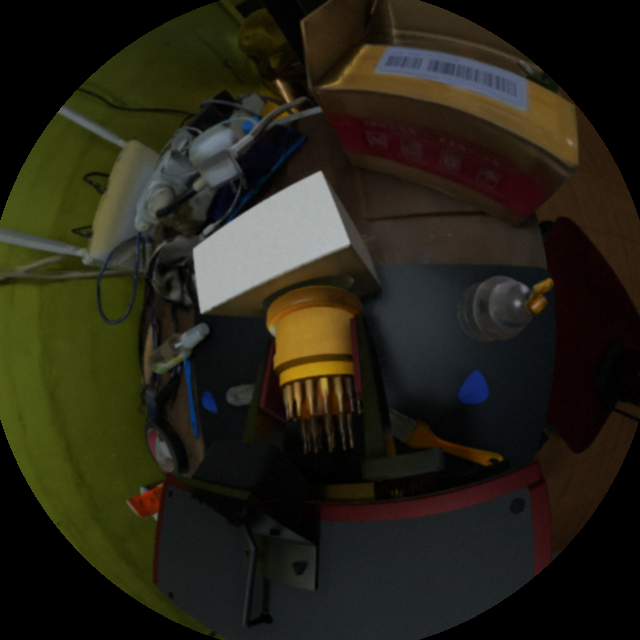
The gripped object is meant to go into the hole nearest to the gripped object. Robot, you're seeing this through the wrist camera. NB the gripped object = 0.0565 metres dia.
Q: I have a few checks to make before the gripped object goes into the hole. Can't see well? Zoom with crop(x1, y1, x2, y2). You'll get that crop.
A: crop(160, 140, 450, 430)
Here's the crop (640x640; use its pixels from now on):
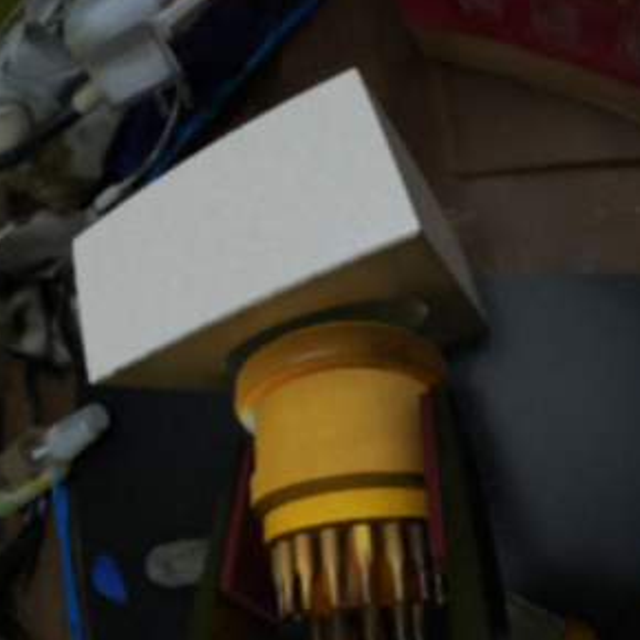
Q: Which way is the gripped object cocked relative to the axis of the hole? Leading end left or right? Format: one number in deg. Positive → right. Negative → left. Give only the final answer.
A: 8.8
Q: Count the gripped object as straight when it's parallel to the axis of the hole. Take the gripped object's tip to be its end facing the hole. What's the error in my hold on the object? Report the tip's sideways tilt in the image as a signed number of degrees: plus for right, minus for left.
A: 8.8°
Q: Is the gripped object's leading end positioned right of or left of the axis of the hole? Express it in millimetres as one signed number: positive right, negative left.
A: 1.2
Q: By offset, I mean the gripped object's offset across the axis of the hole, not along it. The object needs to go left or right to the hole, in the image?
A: Left
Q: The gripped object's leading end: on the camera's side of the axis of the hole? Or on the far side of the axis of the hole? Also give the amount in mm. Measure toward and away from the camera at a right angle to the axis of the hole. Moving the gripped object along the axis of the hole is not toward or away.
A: Can't tell exactly from this view: probably between 5.0 mm to the camera's side and 6.0 mm to the far side. I'd look again from closer, or from another side.
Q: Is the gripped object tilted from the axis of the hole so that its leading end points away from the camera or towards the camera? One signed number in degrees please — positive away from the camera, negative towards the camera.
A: 21.3
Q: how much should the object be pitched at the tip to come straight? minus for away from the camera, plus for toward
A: +21.3°
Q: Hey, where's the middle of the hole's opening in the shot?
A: (325, 342)
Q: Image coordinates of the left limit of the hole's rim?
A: (224, 372)
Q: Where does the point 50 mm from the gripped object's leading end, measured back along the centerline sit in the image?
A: (360, 565)
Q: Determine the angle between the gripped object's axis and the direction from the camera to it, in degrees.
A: 59.4 deg
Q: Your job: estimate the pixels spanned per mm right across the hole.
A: 3.6
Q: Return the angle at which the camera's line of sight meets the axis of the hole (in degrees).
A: 75.8 deg
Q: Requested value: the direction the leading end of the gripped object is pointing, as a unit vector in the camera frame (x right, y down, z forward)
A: [-0.10, -0.87, 0.48]
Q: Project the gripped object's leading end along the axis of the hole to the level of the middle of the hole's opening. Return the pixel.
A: (329, 340)
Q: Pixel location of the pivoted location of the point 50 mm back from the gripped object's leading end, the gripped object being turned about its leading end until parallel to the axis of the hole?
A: (391, 558)
